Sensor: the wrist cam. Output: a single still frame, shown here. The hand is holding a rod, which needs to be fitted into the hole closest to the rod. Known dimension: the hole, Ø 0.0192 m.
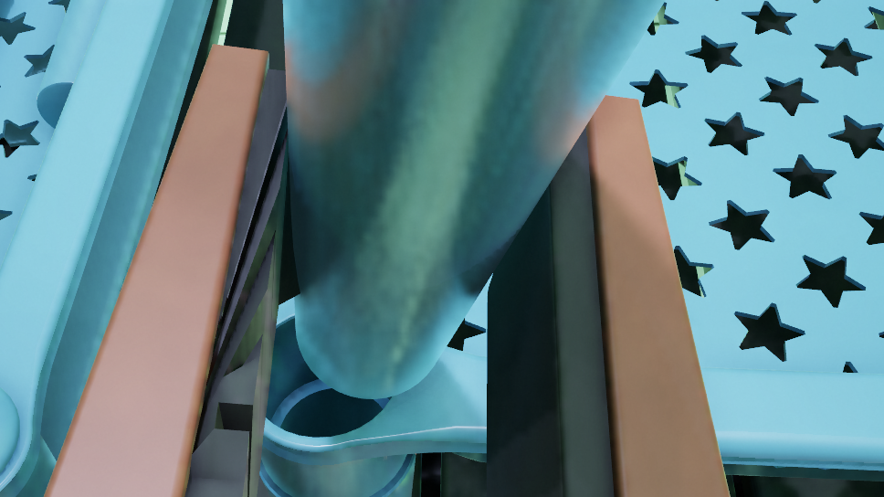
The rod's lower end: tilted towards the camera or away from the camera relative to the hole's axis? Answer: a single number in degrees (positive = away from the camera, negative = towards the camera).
19.6
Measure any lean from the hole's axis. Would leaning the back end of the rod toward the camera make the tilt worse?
Yes
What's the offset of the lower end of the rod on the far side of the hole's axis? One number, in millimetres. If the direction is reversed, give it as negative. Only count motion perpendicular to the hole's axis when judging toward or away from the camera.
-3.5
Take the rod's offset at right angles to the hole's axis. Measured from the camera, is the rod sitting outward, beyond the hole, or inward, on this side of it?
Inward
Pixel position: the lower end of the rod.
(370, 328)
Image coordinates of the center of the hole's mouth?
(323, 369)
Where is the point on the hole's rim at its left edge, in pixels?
(248, 380)
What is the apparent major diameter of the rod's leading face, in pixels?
149 px
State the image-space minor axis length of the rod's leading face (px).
142 px
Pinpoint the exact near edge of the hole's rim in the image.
(331, 435)
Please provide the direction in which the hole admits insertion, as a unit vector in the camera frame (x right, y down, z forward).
[0.02, 0.61, 0.79]
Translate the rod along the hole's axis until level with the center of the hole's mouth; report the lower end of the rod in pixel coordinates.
(375, 385)
